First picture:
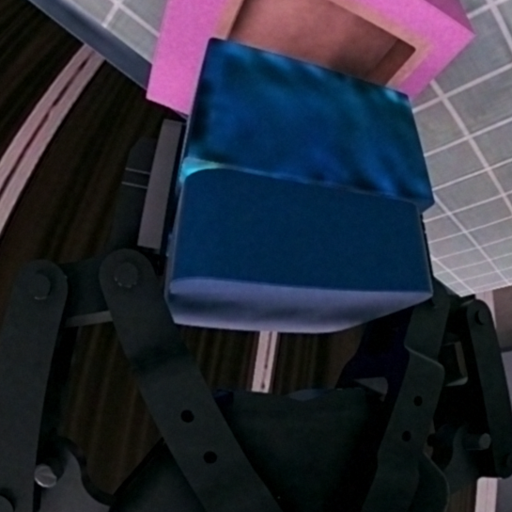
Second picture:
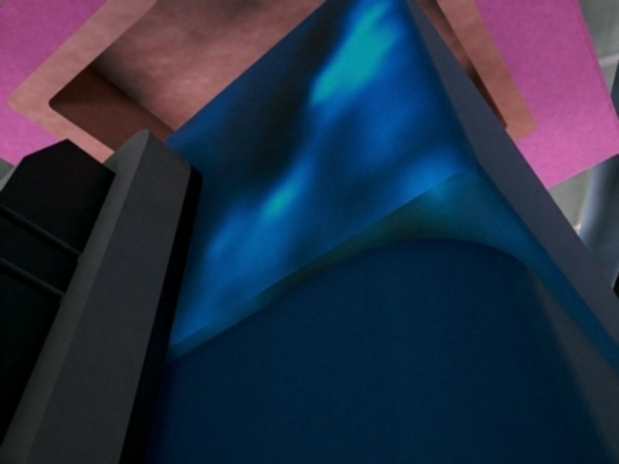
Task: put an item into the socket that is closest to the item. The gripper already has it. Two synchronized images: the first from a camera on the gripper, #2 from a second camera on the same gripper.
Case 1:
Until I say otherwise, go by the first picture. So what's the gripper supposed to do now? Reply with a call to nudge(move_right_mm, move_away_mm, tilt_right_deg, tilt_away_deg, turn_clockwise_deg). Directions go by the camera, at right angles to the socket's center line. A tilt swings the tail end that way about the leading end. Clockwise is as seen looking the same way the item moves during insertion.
nudge(2.9, -0.7, -9, -3, 3)
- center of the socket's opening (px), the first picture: (301, 69)
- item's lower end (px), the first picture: (280, 130)
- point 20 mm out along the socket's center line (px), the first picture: (294, 102)
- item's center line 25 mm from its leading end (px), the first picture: (280, 195)
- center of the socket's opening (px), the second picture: (296, 116)
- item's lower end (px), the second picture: (333, 253)
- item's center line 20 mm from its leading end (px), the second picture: (342, 359)
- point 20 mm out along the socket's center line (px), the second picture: (307, 187)
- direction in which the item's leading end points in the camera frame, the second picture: [-0.02, -0.67, 0.74]
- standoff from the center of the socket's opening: 34.1 mm
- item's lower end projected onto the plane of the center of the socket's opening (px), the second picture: (309, 120)
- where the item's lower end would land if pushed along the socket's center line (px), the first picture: (294, 69)
